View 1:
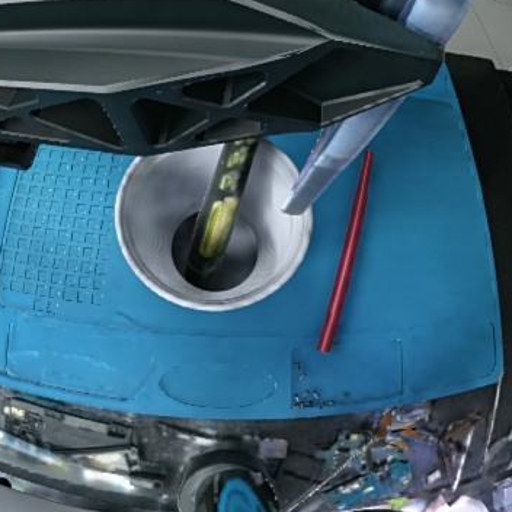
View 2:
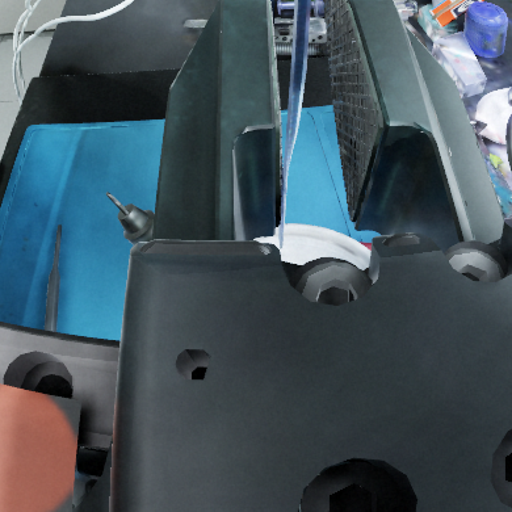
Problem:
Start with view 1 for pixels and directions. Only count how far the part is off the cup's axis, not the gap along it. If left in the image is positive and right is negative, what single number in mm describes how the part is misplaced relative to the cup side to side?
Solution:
-26.3 mm
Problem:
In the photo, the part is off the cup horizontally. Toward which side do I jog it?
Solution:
The left side
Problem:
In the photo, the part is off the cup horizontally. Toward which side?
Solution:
The right side
